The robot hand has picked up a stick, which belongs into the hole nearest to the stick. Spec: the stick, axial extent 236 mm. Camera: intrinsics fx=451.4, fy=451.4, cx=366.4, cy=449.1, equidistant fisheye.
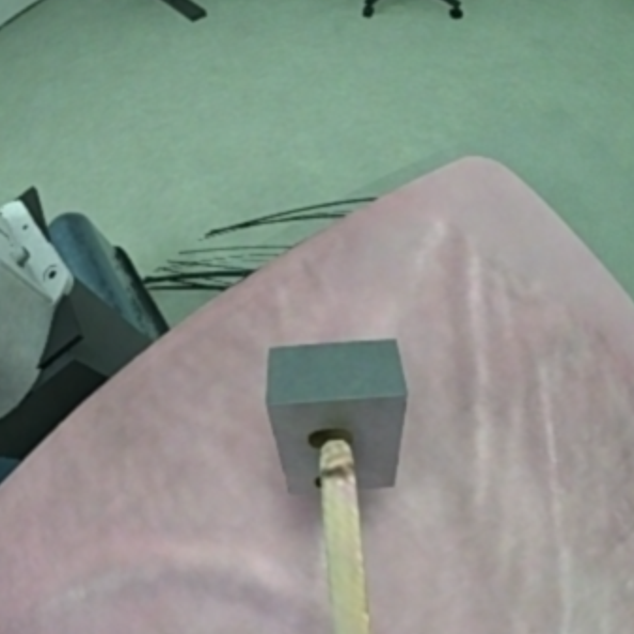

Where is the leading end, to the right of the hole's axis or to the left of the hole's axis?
Right
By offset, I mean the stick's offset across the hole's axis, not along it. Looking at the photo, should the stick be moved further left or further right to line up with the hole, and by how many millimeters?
Further left, 2 mm
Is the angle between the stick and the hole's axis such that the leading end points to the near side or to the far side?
Near side
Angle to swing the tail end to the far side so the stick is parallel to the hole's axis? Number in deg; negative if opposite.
-11
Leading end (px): (335, 443)
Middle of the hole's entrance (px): (329, 438)
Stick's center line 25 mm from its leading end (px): (339, 497)
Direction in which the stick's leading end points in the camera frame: [-0.10, -0.92, 0.38]
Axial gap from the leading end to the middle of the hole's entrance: 3 mm
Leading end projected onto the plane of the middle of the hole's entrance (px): (334, 438)
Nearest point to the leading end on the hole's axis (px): (330, 443)
